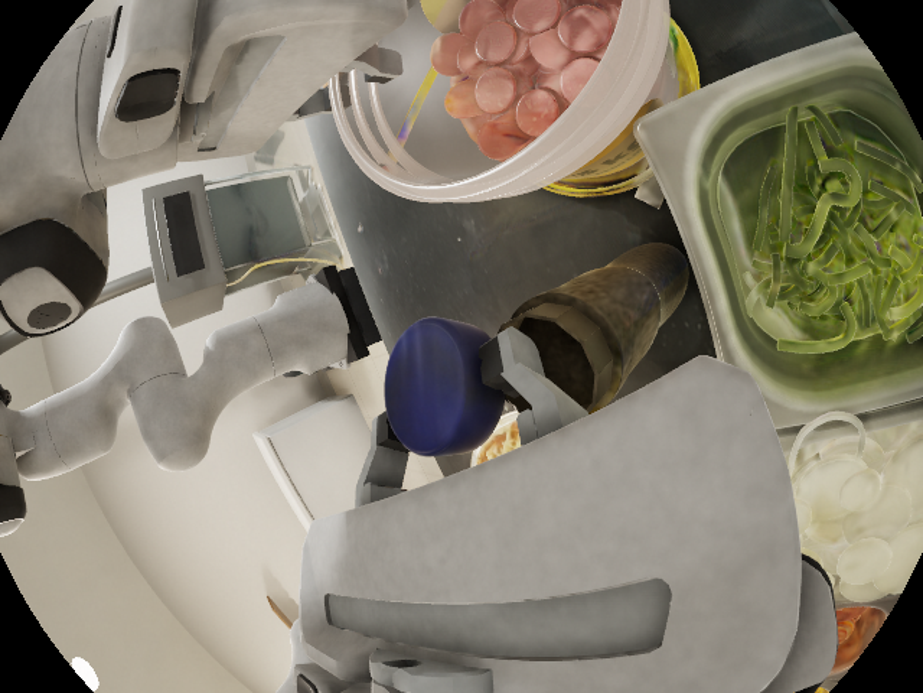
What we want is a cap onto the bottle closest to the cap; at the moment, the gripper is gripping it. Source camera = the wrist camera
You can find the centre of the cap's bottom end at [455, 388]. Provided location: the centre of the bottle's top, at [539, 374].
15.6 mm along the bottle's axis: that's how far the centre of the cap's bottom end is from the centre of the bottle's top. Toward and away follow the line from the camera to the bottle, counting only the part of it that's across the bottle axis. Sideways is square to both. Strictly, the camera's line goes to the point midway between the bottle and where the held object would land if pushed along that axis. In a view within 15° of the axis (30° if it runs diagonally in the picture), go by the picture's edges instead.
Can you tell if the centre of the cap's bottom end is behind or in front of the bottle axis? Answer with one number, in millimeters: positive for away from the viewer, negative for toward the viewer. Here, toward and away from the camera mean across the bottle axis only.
+30.3

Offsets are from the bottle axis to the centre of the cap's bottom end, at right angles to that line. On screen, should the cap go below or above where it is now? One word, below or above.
below

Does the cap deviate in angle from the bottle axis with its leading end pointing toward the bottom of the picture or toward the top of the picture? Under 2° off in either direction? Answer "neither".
Down

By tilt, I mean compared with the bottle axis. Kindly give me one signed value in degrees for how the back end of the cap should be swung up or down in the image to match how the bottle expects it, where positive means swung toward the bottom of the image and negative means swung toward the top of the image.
+24°
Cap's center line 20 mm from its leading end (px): [419, 386]
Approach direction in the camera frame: [0.67, -0.35, 0.66]
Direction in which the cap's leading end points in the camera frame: [0.71, 0.13, 0.69]
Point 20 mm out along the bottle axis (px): [511, 397]
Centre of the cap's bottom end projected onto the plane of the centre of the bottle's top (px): [478, 374]
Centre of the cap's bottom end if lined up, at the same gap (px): [518, 391]
